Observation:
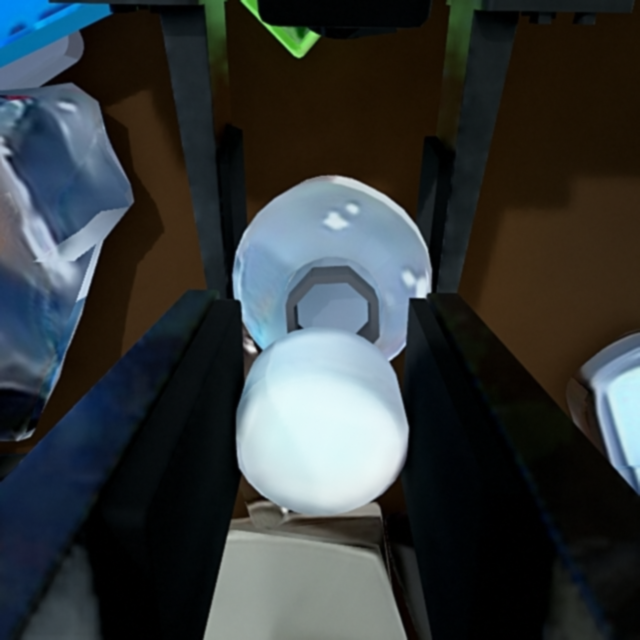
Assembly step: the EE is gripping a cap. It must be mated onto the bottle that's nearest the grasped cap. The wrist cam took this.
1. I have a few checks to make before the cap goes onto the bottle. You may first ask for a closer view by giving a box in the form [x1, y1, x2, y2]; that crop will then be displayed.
[160, 220, 500, 560]
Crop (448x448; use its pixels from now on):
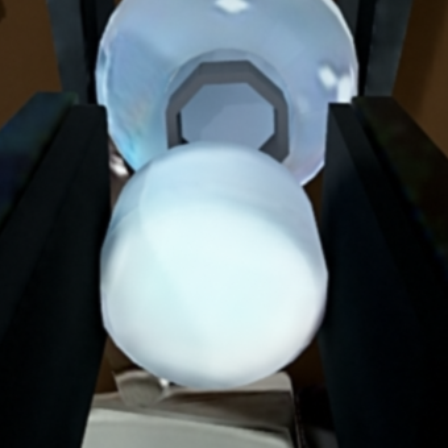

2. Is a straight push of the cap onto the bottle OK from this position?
Not yet. Tilt the cap's tail end 5° closer to the camera, pivoting on its leading end. Shift the cap 0.18 cm right and 0.56 cm closer to the camera. Then slide it straight on.
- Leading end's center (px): [213, 236]
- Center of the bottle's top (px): [227, 134]
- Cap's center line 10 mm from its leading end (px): [211, 285]
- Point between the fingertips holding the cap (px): [212, 209]
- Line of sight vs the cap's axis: 28°
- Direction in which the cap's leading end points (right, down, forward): [0.02, -0.34, 0.94]
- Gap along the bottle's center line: 2.05 cm
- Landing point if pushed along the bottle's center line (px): [214, 175]
